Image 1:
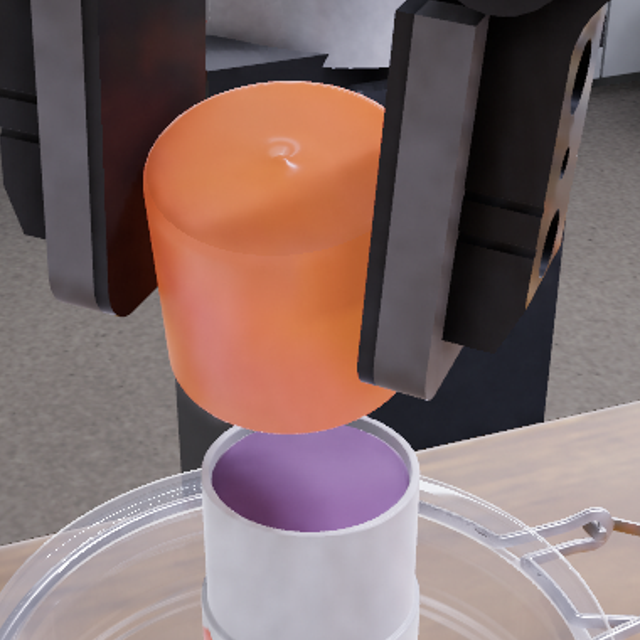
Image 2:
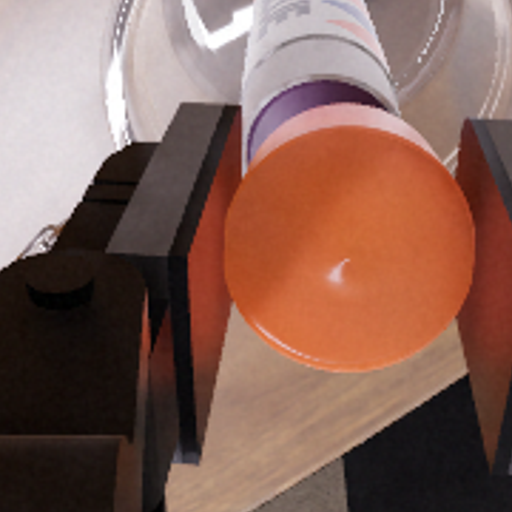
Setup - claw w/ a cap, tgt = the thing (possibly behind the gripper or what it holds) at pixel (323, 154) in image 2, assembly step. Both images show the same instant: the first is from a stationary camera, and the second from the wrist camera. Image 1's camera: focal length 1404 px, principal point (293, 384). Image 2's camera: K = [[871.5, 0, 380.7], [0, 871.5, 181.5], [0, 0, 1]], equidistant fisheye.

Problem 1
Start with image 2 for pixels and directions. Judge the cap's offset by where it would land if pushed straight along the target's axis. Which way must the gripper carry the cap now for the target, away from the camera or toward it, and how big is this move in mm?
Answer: Toward the camera, 1 mm.

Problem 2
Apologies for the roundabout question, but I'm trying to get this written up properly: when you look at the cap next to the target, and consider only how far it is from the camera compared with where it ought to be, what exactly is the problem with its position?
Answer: It's too far from the camera

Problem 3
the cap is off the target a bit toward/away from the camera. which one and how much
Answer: away, 1 mm

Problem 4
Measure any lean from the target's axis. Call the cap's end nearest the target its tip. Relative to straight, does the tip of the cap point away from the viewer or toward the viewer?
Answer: away

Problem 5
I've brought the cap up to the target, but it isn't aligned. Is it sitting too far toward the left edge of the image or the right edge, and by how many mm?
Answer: The right edge, 2 mm

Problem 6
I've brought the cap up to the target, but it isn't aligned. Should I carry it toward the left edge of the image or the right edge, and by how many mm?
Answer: The left edge, 2 mm
